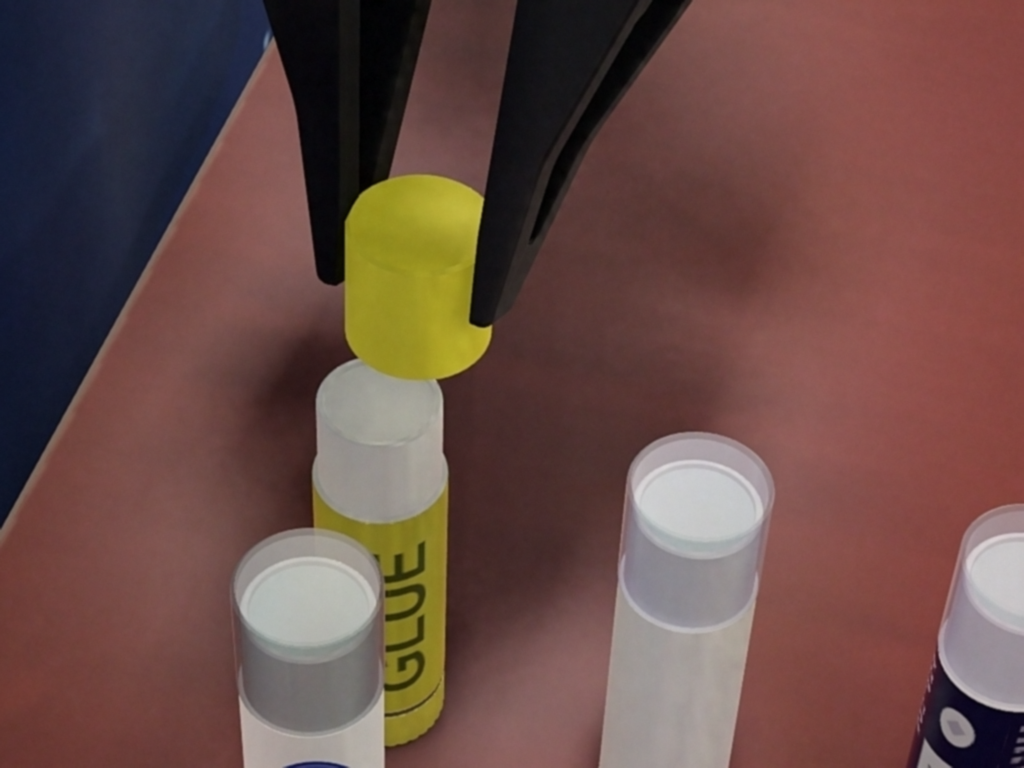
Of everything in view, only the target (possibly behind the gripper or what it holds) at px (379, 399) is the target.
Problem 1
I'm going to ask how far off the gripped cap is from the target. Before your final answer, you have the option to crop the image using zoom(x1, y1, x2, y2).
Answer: zoom(250, 140, 580, 470)
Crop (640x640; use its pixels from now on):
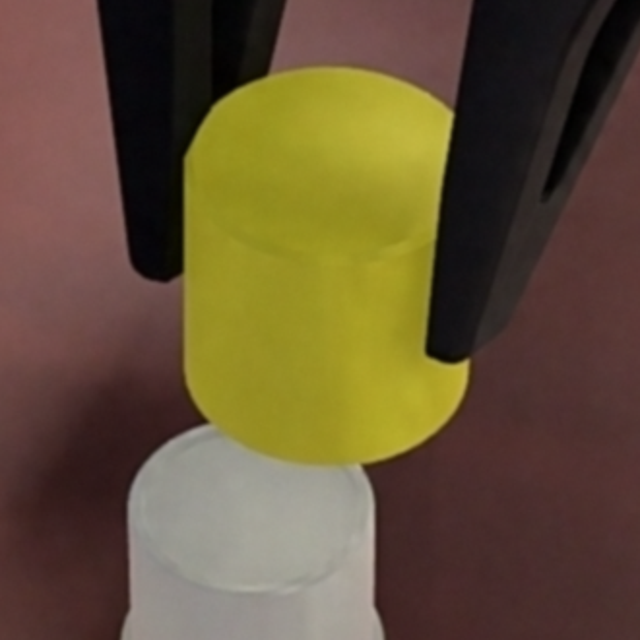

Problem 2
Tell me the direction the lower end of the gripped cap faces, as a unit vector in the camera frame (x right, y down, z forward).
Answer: [-0.05, 0.70, 0.71]

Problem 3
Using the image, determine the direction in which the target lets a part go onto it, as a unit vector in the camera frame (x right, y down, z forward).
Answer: [-0.03, 0.69, 0.72]

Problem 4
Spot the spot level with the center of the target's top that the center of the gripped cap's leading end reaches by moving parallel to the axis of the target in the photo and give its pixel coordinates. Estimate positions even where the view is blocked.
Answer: (325, 502)

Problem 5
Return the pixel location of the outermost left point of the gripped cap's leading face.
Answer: (184, 365)

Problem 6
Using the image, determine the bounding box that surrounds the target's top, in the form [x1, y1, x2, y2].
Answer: [127, 415, 374, 594]

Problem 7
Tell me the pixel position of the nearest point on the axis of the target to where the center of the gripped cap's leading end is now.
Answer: (250, 368)

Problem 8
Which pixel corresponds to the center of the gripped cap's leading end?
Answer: (326, 367)

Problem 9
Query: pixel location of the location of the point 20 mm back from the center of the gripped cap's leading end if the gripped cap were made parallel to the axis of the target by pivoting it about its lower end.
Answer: (328, 203)

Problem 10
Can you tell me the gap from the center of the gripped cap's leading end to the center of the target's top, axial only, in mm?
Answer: 17.5 mm

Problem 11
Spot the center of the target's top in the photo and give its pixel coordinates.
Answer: (251, 503)
